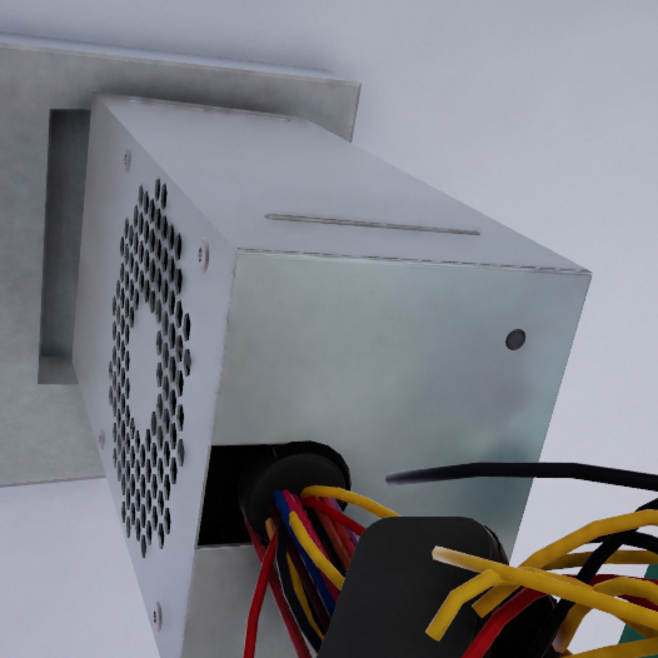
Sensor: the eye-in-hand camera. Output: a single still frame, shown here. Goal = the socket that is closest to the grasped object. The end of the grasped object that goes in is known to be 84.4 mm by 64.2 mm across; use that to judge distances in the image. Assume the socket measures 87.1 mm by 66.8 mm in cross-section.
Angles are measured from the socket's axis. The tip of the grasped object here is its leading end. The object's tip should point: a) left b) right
a
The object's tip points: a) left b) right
b
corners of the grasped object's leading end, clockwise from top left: x=92, y=91, x=302, y=116, x=263, y=363, x=71, y=361
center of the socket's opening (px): x=152, y=256
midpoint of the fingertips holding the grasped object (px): x=469, y=554
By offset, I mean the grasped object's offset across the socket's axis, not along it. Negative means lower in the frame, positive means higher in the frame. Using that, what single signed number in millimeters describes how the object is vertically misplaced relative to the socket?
+5.4 mm
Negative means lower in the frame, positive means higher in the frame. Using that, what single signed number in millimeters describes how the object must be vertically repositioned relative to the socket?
-5.4 mm
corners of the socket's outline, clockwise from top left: x=49, y=106, x=269, y=124, x=235, y=376, x=37, y=386
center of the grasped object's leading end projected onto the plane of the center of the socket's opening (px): x=181, y=235
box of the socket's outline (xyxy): [37, 106, 269, 386]
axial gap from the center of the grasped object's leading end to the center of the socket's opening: 4.7 mm
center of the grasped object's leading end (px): x=185, y=240
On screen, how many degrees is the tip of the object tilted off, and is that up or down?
2°, down
